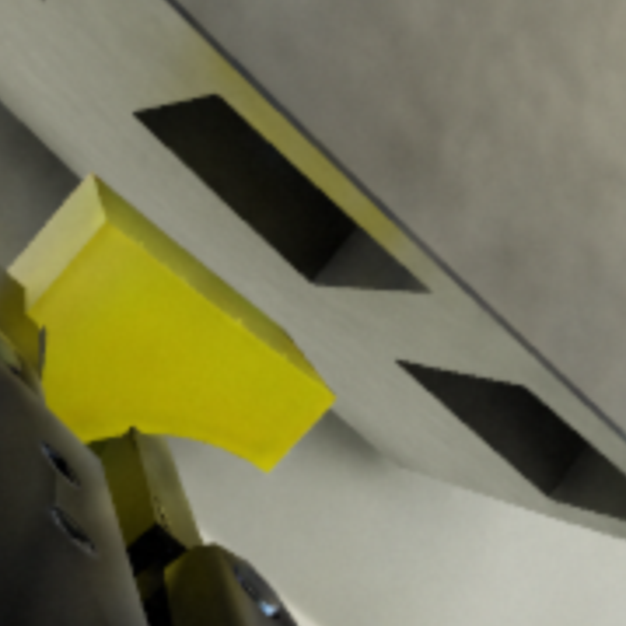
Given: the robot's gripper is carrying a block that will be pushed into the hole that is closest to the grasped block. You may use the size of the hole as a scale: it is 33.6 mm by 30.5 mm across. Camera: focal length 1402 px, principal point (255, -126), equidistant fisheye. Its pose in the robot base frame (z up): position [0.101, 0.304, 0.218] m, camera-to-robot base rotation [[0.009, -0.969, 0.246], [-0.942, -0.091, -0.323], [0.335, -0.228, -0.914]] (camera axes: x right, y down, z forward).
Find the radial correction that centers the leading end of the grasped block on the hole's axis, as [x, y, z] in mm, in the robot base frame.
[0.4, 0.5, 1.9]
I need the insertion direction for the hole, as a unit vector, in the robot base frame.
[0.75, -0.66, 0.00]
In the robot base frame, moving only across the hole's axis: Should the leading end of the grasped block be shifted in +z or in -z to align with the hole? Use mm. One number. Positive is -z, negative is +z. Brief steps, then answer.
Move right ≈ -0.1 mm, along [-0.64, -0.72, 0.26]
Move away from the camera ≈ -2.0 mm, along [-0.17, -0.19, -0.97]
z: -0.1 × 0.26 + -2.0 × -0.97 = 1.9 mm
Answer: -1.9
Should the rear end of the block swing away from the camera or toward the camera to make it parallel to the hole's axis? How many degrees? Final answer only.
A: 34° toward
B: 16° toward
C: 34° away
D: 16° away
B
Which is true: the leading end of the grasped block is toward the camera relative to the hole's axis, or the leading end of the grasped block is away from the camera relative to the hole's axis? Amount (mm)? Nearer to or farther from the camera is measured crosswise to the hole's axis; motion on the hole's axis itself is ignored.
away, 2.0 mm
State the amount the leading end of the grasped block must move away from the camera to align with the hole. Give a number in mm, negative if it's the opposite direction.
-2.0
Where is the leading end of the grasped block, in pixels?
(207, 274)
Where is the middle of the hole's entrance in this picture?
(271, 198)
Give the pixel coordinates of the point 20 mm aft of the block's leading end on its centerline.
(86, 410)
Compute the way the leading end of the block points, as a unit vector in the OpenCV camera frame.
[0.65, -0.75, 0.14]
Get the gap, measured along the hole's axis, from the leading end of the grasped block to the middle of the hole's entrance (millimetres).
10.4 mm
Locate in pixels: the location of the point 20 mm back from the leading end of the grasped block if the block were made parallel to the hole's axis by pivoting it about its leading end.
(83, 414)
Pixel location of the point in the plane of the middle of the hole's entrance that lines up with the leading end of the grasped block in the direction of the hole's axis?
(269, 202)
